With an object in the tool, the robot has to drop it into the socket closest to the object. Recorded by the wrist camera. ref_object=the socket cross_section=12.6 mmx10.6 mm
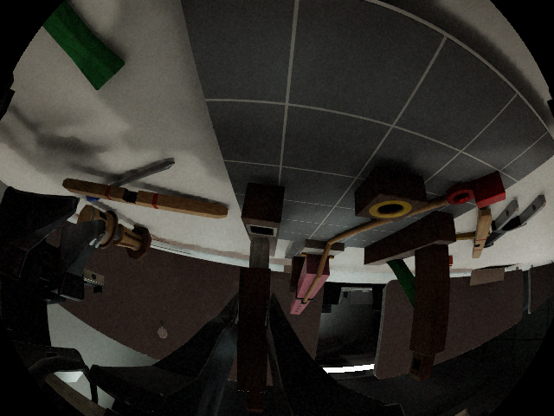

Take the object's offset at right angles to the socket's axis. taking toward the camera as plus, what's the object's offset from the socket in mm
-4.7 mm
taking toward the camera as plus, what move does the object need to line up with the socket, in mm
+4.7 mm
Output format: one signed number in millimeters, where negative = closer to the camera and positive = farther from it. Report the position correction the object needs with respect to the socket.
-4.7
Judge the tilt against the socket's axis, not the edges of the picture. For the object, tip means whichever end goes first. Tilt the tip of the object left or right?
Right
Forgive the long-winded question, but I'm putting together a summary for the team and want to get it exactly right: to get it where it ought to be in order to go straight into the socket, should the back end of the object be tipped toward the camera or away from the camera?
Toward
